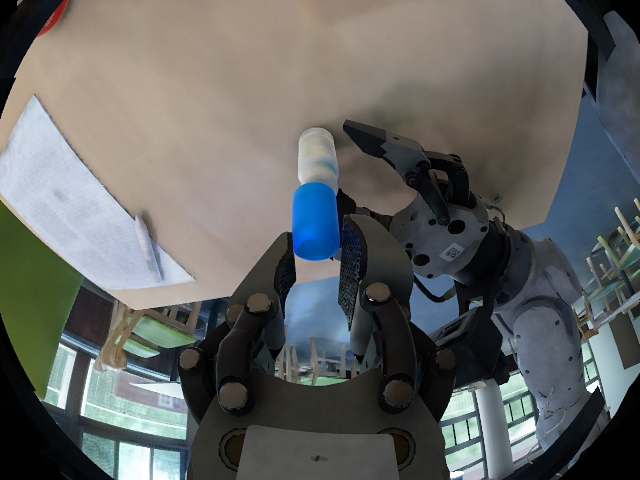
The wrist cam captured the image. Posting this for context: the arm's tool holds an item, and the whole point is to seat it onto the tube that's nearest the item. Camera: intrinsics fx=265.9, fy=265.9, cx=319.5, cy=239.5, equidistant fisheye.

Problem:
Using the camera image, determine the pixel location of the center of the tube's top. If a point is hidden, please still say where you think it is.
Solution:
(319, 191)

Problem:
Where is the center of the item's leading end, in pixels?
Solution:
(314, 198)

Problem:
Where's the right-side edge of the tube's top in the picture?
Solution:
(338, 190)

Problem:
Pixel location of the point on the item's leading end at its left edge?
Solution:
(292, 199)

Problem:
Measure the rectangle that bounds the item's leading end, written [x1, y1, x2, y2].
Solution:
[292, 181, 335, 212]

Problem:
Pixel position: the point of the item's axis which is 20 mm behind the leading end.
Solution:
(315, 224)

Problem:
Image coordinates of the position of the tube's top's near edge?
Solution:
(319, 176)

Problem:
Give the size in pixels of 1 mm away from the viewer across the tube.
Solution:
1.3

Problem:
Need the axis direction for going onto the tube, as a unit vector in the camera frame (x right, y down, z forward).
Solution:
[-0.05, -0.76, 0.64]

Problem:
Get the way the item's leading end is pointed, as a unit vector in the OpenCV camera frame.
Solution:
[-0.04, -0.80, 0.60]

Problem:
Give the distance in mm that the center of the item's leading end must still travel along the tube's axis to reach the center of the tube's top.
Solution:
5.2 mm

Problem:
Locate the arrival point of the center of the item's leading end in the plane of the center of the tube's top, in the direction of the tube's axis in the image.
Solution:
(313, 192)

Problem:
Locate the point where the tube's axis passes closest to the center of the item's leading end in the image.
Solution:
(320, 197)

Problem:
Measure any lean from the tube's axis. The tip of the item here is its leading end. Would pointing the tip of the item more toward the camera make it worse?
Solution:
Yes

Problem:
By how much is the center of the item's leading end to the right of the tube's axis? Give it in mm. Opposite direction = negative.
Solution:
-3.4
